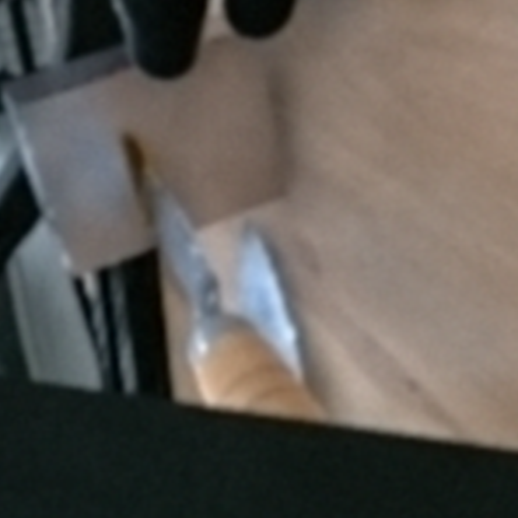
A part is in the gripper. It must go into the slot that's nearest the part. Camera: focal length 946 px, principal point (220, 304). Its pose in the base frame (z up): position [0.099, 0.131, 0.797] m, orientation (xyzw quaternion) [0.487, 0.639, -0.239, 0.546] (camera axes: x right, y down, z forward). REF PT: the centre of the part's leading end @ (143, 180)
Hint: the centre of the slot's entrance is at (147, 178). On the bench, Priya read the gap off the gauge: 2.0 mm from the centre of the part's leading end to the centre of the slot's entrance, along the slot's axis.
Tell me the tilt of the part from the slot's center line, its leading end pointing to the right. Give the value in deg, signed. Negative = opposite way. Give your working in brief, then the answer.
Leading end at (143, 180)
50 mm back along its center line: (201, 269)
If it were straight, that would be at (210, 256)
The difference has a component of 9.5 px to the left
At about 4.26 px/mm, that's 9.5 / 4.26 = 2.2 mm
Its tail end leans asin(2.2 / 50) = 3° that way, so its leading end points to the right
Final answer: 3
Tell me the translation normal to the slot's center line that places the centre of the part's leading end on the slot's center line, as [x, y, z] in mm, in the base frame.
[0.5, 0.0, -1.7]
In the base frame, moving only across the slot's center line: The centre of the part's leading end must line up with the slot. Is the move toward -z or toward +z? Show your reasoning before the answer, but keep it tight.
Move to the right ≈ 1.7 mm, along [0.06, 0.00, -1.00]
Move toward the bottom of the picture ≈ 0.4 mm, along [1.00, -0.04, 0.06]
z: 1.7 × -1.0 + 0.4 × 0.06 = -1.7 mm
Final answer: -z
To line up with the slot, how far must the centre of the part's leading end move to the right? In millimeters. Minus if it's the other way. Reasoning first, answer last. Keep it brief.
Leading end at (143, 180), slot at (147, 178)
Gap along the axis ≈ 2.0 mm
Pushed straight in, it lands at (141, 177)
Its miss has a component of 6.1 px to the left
Scale that way ≈ 3.61 px/mm
Offset = 6.1 / 3.61 = 1.7 mm
Final answer: 1.7
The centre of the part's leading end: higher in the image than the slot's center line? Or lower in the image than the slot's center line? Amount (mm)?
0.4 mm higher
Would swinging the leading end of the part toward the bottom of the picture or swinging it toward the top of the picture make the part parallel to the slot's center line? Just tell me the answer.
Down
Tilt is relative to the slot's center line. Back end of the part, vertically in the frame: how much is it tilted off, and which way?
3°, down
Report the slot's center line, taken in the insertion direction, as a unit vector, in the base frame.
[-0.04, -1.00, 0.00]
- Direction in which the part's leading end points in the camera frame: [-0.32, -0.50, 0.80]
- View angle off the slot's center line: 27 deg
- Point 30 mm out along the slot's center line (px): (184, 220)
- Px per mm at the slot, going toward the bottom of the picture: 3.5
